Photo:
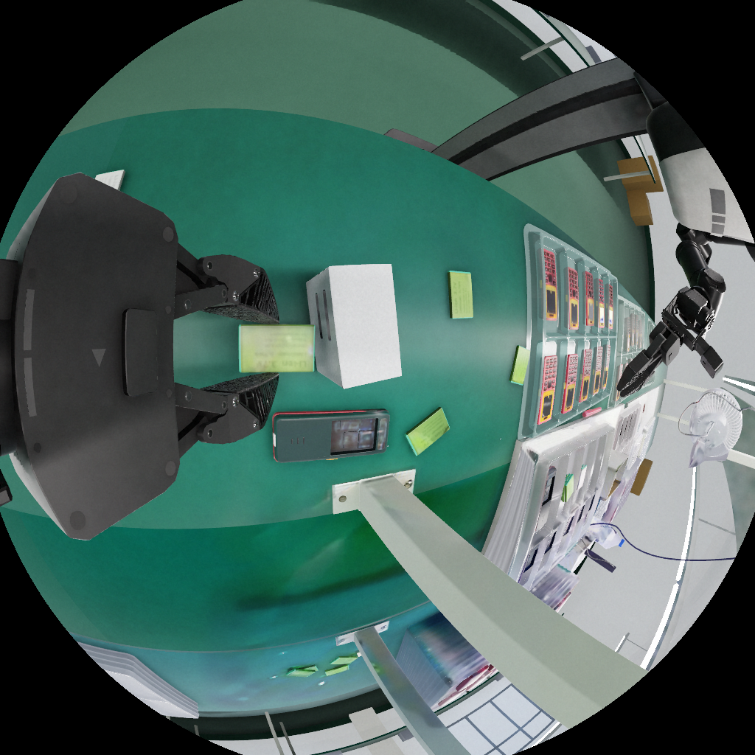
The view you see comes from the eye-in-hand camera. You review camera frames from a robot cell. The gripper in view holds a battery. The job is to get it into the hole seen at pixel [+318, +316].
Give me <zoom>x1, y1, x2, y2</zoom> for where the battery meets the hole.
<zoom>180, 250, 390, 460</zoom>
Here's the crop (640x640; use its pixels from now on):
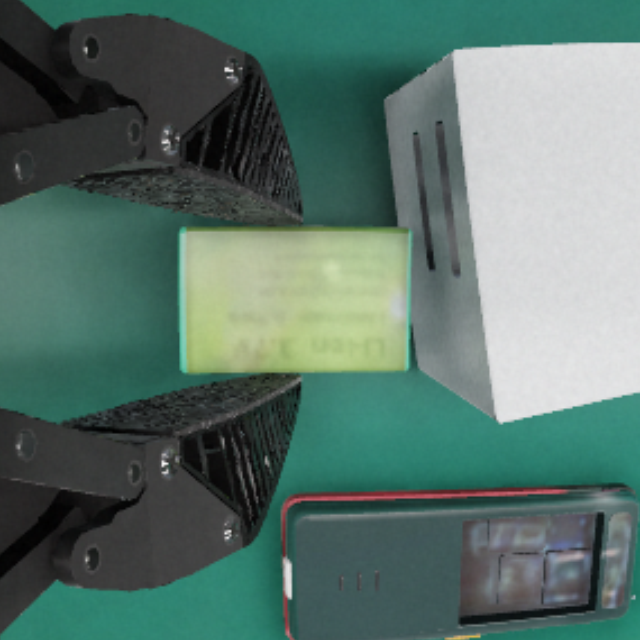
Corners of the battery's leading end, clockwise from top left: (410, 227), (412, 227), (409, 372), (407, 368)
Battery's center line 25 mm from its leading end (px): (306, 299)
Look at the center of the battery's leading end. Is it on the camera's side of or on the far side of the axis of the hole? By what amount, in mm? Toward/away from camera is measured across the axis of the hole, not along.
Unclear from this view: somewhere between 19.0 mm to the camera's side and 8.0 mm to the camera's side. I'd look again from closer, or from another side.
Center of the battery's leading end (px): (409, 299)
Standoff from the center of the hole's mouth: 10.0 mm
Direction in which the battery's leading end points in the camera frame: [0.95, -0.01, 0.32]
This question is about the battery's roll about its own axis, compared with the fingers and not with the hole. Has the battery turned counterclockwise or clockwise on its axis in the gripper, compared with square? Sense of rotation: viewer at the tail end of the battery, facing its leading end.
Clockwise
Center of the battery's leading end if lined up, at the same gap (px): (385, 207)
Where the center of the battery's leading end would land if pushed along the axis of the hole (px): (448, 292)
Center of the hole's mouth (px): (423, 202)
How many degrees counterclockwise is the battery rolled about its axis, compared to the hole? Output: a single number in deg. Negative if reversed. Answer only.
-0.2
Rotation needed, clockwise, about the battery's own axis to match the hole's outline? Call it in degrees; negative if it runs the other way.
-0.2
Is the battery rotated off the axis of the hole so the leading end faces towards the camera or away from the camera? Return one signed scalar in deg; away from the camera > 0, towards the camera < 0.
-6.8
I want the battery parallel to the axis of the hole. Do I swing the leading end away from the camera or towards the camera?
Away
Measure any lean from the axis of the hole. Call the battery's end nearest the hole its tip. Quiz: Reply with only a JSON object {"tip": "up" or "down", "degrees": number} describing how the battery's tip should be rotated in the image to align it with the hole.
{"tip": "up", "degrees": 9.8}
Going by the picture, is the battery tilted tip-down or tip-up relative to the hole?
tip-down
